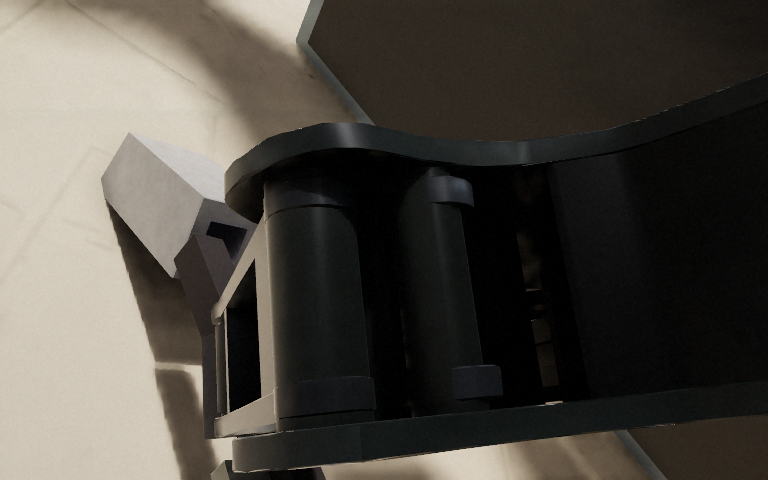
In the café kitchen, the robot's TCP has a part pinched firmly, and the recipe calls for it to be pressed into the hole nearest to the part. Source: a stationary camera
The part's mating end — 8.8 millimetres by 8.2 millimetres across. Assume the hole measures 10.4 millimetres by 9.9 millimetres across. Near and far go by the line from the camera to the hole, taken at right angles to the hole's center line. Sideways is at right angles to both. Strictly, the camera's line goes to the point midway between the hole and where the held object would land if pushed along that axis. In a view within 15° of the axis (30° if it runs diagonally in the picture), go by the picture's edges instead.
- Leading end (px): [198, 248]
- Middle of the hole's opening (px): [221, 245]
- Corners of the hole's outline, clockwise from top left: [210, 221], [247, 229], [232, 268], [194, 262]
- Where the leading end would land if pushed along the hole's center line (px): [193, 243]
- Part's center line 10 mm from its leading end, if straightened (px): [216, 267]
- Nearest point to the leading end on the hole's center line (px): [226, 250]
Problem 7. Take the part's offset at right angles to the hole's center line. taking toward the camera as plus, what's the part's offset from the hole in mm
+5.6 mm
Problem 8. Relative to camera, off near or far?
Near
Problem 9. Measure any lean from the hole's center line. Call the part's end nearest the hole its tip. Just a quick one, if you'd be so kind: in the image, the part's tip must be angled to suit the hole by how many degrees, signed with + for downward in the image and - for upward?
+17°
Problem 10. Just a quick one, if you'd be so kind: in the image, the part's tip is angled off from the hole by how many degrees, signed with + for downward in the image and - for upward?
-17°
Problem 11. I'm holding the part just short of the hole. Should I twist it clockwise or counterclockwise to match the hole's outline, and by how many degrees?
Counterclockwise, 4 degrees.
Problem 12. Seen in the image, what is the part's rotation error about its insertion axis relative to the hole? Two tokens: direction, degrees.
clockwise 4
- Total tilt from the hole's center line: 21°
